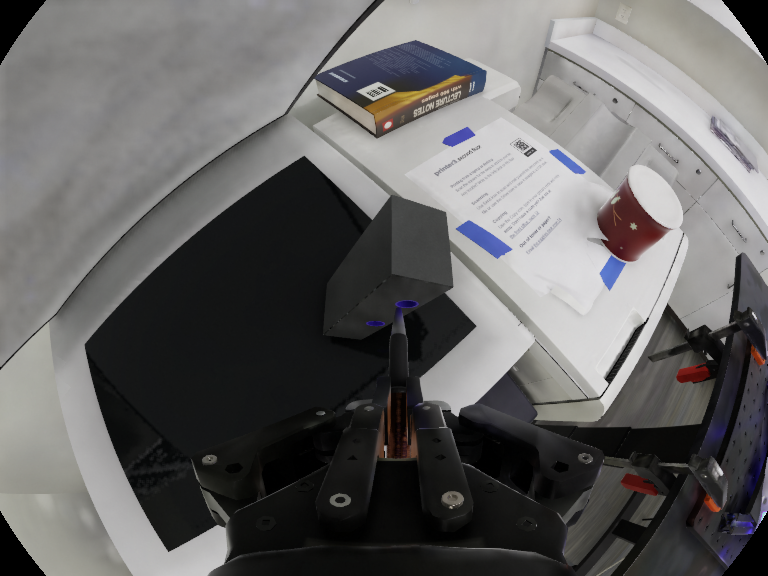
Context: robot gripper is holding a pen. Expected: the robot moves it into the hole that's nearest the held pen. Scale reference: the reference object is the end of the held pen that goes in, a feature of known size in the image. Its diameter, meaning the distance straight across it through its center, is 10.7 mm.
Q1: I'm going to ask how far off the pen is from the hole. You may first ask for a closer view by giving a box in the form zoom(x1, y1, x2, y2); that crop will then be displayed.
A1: zoom(350, 280, 450, 380)
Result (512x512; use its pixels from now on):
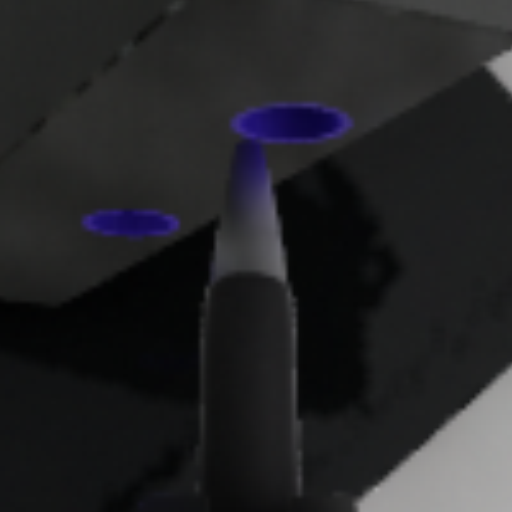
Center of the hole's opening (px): (291, 123)
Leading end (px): (248, 146)
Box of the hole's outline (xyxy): [241, 106, 342, 140]
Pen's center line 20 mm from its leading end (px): (248, 297)
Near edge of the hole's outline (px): (292, 106)
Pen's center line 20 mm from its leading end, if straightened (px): (249, 308)
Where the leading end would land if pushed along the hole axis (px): (248, 129)
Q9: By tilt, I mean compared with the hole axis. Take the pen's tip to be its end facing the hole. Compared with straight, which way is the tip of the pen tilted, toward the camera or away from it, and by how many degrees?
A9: Away from the camera, 11.5°
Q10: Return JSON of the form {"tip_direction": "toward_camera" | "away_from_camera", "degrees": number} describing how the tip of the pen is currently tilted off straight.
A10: {"tip_direction": "away_from_camera", "degrees": 11.5}
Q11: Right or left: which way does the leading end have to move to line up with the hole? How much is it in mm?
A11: Right, 5.2 mm
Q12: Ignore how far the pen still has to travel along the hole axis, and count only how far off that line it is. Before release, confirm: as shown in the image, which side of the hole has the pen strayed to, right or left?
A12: Left
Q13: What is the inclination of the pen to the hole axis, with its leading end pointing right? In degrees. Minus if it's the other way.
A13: -0.1
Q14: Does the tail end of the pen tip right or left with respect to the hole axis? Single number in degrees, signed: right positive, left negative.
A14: +0.1
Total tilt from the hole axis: 11.5°
